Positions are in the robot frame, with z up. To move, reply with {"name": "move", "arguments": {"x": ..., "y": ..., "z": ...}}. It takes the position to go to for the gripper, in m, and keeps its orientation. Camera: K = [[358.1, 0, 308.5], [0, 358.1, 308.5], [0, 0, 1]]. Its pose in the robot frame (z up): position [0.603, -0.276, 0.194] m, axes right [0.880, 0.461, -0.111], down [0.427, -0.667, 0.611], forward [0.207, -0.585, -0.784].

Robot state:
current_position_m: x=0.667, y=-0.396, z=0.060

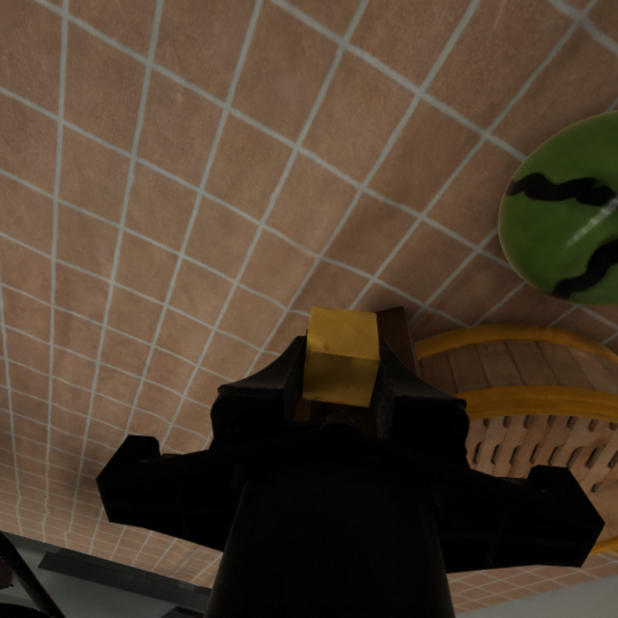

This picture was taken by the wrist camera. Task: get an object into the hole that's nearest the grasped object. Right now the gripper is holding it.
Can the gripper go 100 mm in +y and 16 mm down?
{"name": "move", "arguments": {"x": 0.667, "y": -0.296, "z": 0.044}}
